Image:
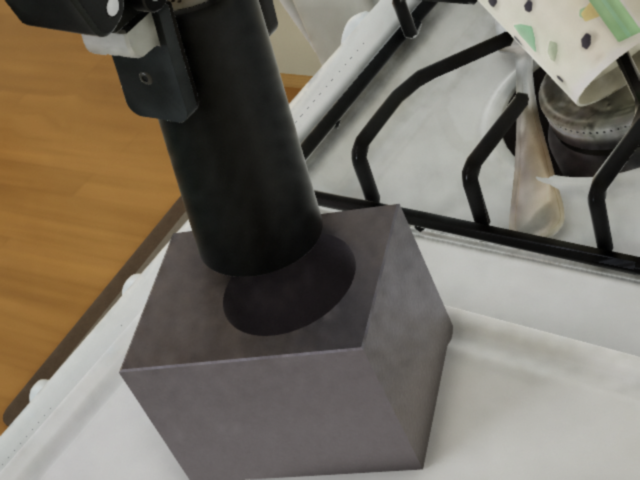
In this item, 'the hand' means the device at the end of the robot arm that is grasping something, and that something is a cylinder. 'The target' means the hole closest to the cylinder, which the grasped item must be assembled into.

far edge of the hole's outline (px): (268, 244)
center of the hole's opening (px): (288, 282)
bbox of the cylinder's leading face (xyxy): [199, 198, 323, 278]
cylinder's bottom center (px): (260, 236)
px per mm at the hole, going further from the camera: 2.0
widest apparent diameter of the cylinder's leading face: 128 px
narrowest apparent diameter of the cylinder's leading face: 74 px
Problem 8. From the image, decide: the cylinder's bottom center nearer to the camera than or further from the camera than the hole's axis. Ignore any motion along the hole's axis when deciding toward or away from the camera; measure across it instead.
further
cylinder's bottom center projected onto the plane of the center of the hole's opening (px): (265, 246)
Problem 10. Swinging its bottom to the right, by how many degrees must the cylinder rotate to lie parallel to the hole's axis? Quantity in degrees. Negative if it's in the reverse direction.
9
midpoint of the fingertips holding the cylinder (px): (207, 76)
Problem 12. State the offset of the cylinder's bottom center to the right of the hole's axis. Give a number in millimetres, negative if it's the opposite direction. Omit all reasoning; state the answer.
-1.0
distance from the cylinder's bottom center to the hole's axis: 22.2 mm
